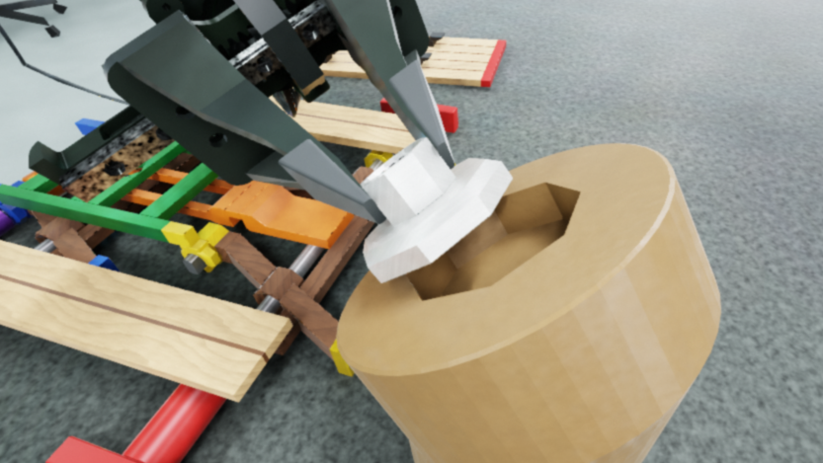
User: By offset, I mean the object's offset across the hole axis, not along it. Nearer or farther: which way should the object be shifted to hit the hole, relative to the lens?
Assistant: Nearer
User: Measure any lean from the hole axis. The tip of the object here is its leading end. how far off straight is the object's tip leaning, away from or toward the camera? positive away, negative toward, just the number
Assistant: -3°
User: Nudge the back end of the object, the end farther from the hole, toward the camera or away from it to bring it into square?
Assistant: Toward the camera
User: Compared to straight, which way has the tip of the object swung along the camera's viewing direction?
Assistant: Toward the camera
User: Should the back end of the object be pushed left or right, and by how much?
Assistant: Right, 6°
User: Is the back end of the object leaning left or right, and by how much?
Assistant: Left, 6°
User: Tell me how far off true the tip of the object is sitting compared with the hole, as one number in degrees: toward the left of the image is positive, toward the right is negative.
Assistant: -6°
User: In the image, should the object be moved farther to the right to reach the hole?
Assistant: Yes
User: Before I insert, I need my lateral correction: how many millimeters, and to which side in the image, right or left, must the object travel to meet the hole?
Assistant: 10 mm, right
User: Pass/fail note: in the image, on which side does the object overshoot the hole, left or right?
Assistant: Left
